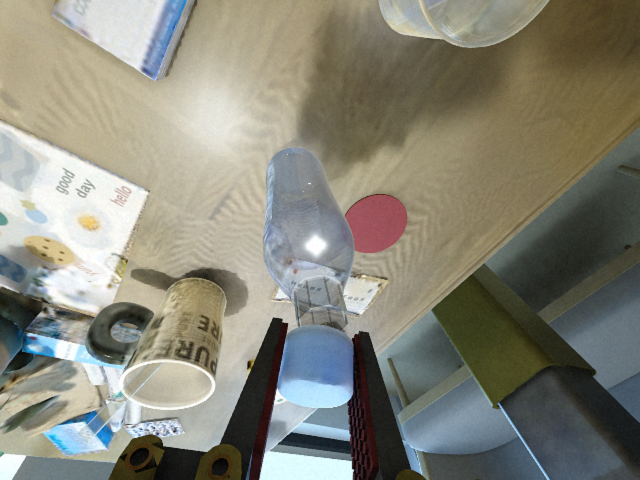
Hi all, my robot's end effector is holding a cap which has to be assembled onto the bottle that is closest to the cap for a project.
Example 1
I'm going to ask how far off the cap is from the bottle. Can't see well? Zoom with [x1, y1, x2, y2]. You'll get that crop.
[240, 280, 380, 420]
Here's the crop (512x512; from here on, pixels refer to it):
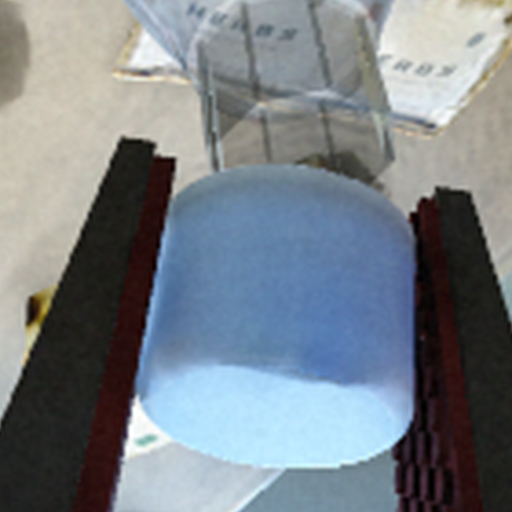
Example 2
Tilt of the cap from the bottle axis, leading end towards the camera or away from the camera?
Towards
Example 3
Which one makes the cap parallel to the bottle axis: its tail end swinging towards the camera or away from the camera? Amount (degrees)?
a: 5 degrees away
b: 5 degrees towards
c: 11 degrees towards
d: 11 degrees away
b
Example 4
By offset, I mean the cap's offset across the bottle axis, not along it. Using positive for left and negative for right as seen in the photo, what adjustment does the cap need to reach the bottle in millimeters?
-4 mm
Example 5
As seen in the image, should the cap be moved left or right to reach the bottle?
Right
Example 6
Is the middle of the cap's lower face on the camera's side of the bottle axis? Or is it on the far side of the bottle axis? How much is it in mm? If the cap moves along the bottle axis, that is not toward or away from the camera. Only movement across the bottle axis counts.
Far side, 3 mm
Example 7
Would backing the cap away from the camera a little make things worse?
Yes
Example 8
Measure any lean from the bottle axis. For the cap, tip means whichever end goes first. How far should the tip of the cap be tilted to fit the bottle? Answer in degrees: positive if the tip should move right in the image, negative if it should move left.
-13°
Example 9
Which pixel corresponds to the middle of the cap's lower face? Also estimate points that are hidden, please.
(288, 231)
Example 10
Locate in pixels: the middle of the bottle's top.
(302, 153)
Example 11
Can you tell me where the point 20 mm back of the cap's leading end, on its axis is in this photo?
(274, 396)
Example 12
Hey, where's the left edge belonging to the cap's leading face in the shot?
(165, 229)
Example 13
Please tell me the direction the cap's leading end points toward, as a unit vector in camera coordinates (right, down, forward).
[0.07, -0.64, 0.77]
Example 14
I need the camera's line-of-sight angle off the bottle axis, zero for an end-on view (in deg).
50 degrees
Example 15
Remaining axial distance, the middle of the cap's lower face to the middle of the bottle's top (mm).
9 mm
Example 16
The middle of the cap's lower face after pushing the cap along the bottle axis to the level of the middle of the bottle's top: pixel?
(279, 174)
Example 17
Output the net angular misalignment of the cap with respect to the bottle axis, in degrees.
14 degrees
